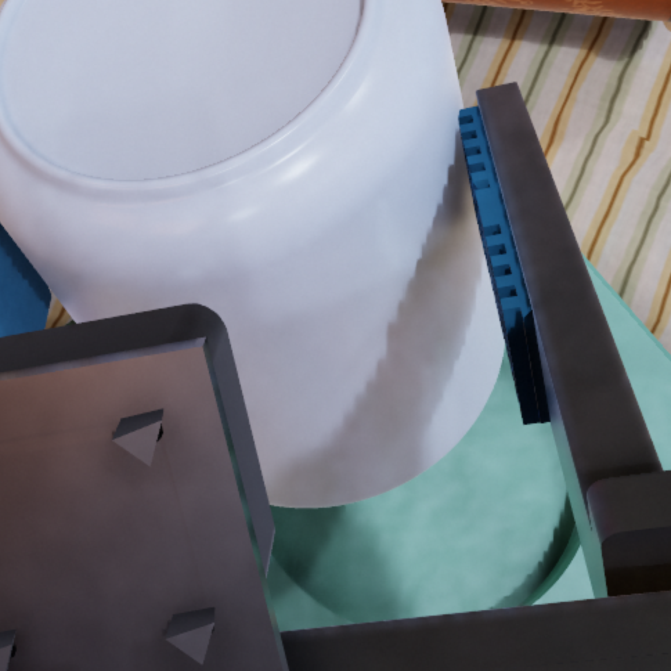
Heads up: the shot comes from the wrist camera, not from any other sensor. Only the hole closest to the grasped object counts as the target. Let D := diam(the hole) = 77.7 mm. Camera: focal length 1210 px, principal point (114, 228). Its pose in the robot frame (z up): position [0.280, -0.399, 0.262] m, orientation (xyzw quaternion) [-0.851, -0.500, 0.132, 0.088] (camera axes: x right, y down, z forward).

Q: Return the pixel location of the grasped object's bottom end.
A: (313, 331)
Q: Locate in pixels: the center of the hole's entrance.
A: (414, 455)
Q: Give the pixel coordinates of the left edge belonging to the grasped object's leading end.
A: (139, 354)
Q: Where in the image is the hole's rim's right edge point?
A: (595, 453)
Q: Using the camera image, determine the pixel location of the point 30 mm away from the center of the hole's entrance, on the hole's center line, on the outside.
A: (429, 440)
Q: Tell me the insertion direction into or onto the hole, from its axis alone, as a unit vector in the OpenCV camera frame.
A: [0.14, 0.28, 0.95]
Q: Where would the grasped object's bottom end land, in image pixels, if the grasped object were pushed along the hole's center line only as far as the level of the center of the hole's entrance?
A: (310, 361)
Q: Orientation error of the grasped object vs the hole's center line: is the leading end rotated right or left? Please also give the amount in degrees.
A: right, 12°
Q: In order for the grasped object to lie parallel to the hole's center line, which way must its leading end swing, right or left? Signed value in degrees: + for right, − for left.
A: -12
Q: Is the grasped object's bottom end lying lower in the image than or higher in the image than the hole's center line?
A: higher
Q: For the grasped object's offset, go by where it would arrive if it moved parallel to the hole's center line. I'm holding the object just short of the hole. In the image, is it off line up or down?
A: up
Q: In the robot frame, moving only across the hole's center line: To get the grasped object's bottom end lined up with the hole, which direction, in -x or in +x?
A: +x
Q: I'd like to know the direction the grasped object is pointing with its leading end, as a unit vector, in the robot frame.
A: [0.34, 0.06, -0.94]
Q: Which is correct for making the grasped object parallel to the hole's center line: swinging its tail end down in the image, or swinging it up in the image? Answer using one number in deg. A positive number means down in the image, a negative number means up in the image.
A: 16
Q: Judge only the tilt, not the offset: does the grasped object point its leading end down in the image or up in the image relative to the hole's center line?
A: down
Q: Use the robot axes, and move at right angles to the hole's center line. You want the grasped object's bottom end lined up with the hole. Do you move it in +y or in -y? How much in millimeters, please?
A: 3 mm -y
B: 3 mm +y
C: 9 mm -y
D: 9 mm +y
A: D
